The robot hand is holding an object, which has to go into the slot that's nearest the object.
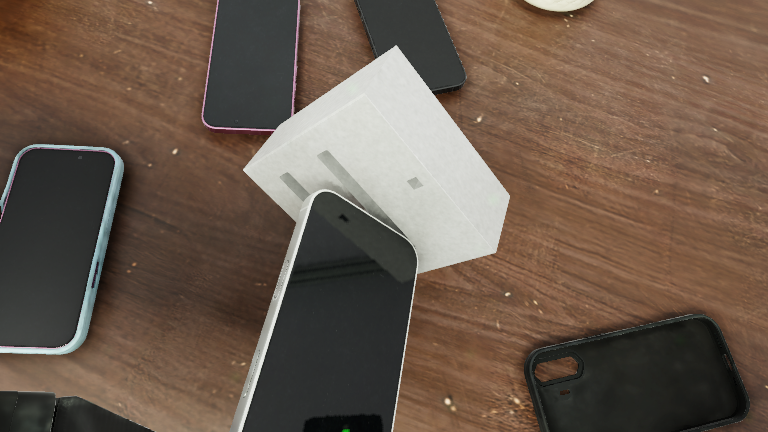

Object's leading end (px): (368, 217)
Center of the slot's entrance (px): (368, 203)
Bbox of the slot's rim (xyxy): [316, 149, 416, 250]
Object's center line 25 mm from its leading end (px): (358, 259)
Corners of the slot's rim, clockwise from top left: (316, 155), (327, 149), (416, 246), (404, 250)
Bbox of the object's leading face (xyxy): [319, 186, 413, 245]
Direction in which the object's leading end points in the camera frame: [0.17, -0.82, 0.55]
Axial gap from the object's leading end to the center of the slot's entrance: 0.007 m
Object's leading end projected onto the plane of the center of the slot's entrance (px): (373, 208)
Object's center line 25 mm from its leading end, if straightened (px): (350, 253)
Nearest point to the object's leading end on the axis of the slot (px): (363, 212)

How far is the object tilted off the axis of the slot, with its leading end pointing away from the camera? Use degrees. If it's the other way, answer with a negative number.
-7

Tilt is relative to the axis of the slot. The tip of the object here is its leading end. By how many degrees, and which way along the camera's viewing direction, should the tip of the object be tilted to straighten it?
7° away from the camera

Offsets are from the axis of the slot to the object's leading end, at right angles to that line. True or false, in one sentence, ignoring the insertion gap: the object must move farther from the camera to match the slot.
False, it must not move farther from the camera.

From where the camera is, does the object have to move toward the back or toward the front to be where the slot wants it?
front

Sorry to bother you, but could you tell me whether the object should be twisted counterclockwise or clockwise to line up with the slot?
Clockwise

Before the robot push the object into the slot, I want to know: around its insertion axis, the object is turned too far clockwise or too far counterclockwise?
Too far counterclockwise

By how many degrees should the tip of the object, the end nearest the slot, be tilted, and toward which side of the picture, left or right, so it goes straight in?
12° to the right

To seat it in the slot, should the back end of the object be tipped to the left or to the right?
left
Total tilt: 13 deg
